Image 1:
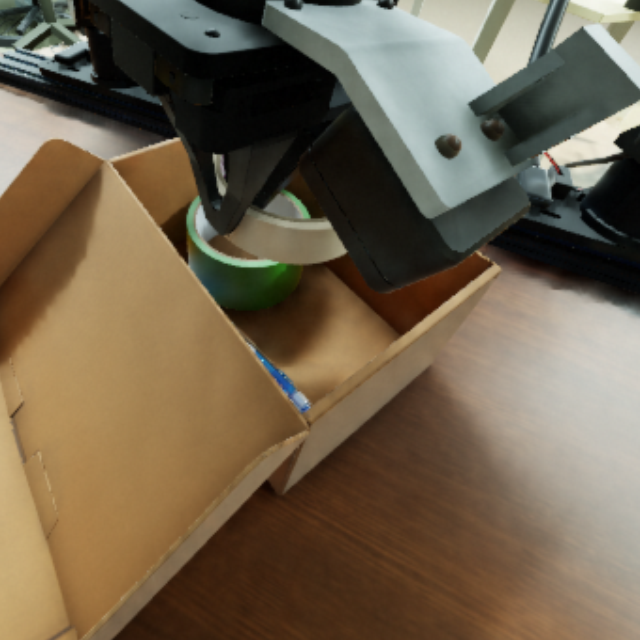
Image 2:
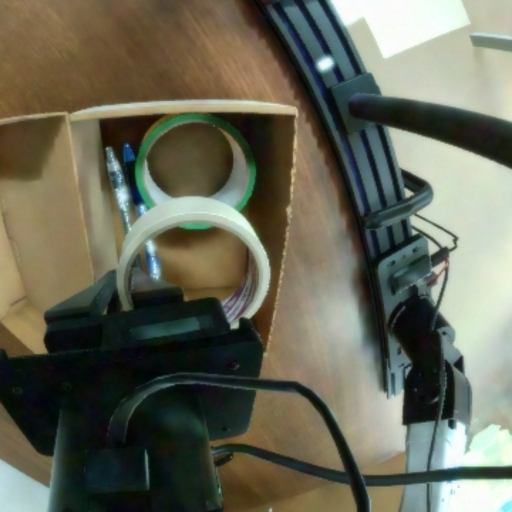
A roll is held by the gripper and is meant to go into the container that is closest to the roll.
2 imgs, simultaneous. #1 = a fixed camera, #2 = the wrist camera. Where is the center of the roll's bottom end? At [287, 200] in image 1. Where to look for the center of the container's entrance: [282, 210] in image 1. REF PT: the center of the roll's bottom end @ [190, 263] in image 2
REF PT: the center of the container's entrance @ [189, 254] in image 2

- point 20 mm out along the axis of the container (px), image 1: [287, 183]
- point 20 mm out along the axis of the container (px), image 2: [191, 269]
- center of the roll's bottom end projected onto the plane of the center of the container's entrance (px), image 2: [189, 256]
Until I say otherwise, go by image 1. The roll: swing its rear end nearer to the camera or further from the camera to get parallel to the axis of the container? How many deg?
further, 1°
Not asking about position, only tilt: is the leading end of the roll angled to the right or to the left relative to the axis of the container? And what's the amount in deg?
left, 1°
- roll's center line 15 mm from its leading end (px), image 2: [192, 276]
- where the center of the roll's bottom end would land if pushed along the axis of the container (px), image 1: [285, 212]
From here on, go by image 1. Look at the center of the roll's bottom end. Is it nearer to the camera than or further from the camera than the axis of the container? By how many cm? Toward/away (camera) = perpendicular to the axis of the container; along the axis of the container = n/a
nearer, 0.1 cm
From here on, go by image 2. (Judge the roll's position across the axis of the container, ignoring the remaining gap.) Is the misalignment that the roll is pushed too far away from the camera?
Yes
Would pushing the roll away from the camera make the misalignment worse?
Yes
